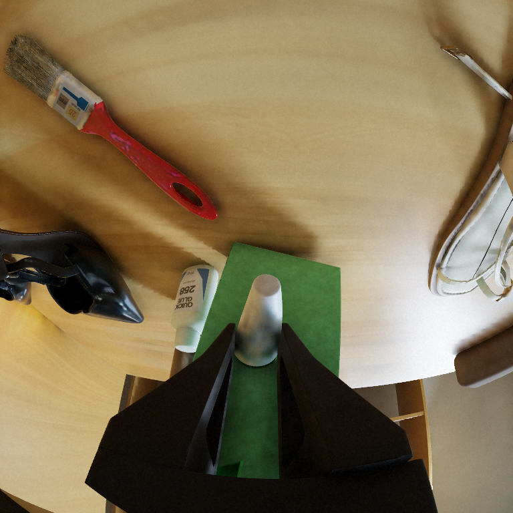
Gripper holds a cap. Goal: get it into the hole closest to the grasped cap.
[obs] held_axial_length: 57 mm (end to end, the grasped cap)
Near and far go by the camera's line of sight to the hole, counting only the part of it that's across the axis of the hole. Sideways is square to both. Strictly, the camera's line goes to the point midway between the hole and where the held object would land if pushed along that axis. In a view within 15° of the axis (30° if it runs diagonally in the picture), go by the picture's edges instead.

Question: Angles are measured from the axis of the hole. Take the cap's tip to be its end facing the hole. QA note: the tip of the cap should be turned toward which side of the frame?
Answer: Left
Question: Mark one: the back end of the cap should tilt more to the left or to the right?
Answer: right
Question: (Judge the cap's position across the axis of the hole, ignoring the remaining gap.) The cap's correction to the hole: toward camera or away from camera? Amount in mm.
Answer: Away from camera, 4.7 mm.
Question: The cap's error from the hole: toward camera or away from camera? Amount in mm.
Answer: Toward camera, 4.7 mm.
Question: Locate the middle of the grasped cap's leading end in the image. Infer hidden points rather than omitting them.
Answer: (255, 346)
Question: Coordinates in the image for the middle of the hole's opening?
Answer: (255, 344)
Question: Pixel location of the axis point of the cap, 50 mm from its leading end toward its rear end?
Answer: (265, 294)
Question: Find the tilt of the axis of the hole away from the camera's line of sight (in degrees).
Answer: 21.5 degrees
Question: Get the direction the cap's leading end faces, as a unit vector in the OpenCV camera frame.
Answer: [-0.07, 0.65, 0.76]
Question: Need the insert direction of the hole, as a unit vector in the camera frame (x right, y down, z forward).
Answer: [-0.14, 0.64, 0.76]
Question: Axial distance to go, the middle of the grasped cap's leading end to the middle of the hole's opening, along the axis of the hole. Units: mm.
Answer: 9.7 mm
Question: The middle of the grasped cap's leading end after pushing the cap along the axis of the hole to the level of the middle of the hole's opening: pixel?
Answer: (253, 352)
